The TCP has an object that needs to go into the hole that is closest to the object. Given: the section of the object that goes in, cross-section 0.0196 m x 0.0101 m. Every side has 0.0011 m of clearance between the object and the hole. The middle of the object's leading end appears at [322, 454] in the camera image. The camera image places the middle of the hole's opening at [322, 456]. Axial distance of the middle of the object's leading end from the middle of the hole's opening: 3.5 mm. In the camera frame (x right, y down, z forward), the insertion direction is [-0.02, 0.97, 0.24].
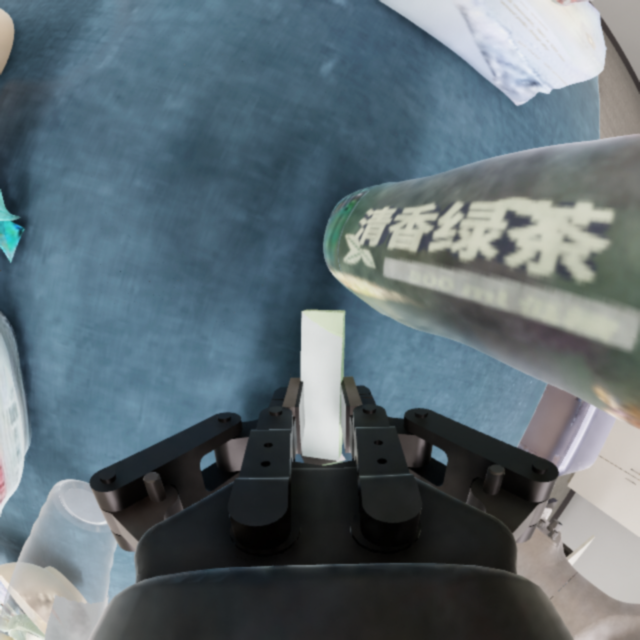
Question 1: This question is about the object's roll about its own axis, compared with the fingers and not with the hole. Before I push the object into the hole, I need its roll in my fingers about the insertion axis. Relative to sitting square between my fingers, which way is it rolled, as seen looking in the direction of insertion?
Clockwise

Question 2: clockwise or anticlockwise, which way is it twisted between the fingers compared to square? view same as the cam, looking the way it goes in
clockwise

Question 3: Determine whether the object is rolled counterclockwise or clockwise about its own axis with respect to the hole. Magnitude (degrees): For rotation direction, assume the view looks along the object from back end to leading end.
32.4° clockwise

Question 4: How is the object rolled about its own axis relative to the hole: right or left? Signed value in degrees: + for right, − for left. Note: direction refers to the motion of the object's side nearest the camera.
-32.4

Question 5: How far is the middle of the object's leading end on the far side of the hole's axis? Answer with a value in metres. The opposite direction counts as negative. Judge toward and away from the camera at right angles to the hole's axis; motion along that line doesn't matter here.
-0.002

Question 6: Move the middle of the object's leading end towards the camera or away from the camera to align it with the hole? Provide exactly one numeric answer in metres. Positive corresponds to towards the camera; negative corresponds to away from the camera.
-0.002

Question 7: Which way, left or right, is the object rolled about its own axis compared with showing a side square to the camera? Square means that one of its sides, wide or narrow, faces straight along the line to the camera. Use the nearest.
Left

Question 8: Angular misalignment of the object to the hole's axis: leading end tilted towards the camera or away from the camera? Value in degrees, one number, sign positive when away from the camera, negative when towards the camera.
-7.1

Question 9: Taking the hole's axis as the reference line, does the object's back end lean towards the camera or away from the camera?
Away

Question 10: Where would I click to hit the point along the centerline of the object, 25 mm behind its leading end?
[323, 411]

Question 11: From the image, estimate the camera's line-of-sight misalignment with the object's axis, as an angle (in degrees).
59.0

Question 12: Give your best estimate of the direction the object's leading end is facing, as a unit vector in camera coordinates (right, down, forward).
[-0.01, 0.99, 0.12]

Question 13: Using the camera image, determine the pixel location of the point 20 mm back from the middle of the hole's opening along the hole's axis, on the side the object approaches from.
[323, 426]

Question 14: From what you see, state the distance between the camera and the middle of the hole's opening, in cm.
17.4 cm

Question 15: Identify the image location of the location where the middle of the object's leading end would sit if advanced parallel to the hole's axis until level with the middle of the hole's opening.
[322, 459]

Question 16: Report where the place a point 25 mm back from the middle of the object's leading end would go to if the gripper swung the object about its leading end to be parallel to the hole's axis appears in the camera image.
[323, 414]

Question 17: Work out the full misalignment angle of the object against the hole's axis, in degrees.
7.2
